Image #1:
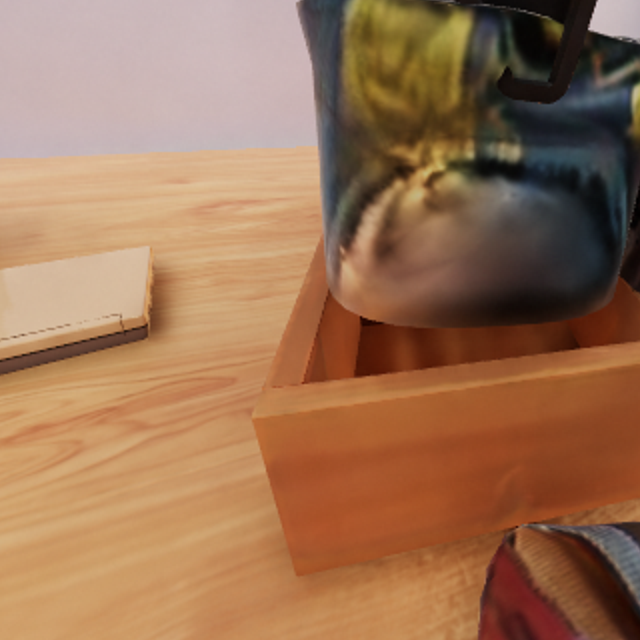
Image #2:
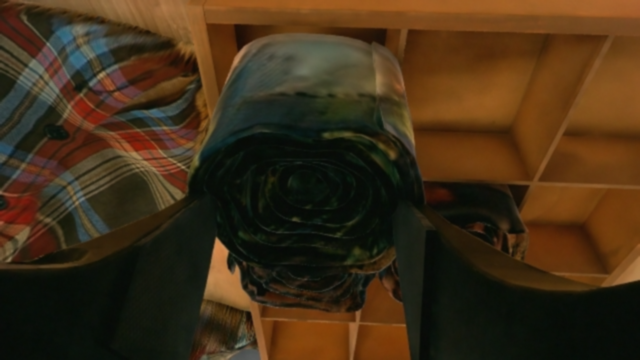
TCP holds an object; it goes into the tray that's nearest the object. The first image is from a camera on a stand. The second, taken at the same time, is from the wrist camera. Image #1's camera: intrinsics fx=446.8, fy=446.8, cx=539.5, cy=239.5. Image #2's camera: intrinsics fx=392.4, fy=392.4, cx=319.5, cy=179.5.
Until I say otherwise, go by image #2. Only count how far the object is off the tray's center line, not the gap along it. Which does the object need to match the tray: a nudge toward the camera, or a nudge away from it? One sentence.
It needs a nudge away from the camera.
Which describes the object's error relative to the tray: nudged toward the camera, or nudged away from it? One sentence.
It's nudged toward the camera.
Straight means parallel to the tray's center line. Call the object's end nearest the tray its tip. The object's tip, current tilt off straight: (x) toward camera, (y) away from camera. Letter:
x
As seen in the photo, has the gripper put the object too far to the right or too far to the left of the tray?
It has put it too far to the right.
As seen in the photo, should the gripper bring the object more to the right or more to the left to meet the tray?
It should bring it more to the left.
